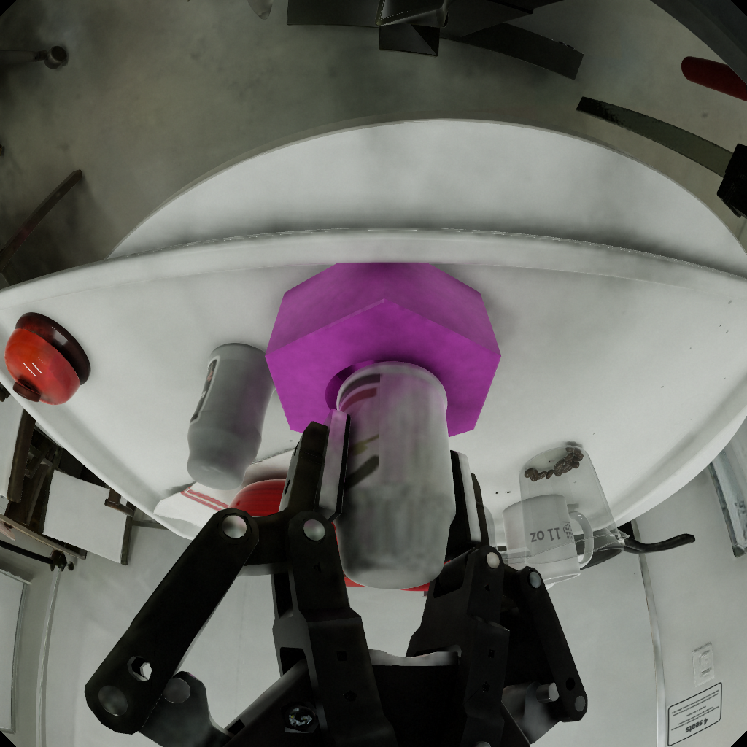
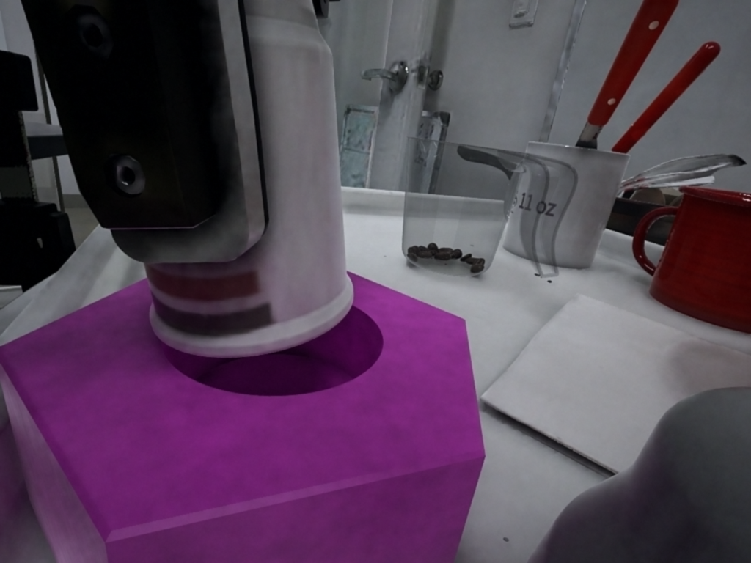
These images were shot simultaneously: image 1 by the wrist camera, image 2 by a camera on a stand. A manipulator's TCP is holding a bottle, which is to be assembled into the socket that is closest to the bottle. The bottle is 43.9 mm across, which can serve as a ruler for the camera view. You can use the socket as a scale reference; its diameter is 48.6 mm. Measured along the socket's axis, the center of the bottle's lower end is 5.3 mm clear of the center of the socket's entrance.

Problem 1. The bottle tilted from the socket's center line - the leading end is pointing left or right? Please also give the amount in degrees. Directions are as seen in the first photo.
right, 1 deg
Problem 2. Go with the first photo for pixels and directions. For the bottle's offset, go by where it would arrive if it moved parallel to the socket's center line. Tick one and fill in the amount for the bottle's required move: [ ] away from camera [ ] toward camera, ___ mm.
Away from camera, 4.4 mm
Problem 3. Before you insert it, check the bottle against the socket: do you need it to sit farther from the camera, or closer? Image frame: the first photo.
Farther
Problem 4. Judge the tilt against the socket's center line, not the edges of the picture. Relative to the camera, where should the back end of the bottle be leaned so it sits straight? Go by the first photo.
Away from the camera
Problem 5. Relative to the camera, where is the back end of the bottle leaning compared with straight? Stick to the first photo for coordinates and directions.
Toward the camera
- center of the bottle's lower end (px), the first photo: (391, 403)
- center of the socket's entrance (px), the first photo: (382, 399)
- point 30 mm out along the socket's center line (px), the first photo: (383, 463)
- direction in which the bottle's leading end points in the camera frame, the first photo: [0.03, -0.64, 0.77]
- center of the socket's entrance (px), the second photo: (280, 329)
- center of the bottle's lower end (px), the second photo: (259, 303)
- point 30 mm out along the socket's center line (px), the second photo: (286, 201)
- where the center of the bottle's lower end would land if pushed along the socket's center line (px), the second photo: (258, 323)
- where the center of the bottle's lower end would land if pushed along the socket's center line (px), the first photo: (391, 392)
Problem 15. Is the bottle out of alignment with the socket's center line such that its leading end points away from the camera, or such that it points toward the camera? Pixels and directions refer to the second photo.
away
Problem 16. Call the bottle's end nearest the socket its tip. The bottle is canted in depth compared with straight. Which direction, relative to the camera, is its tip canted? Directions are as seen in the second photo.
Away from the camera
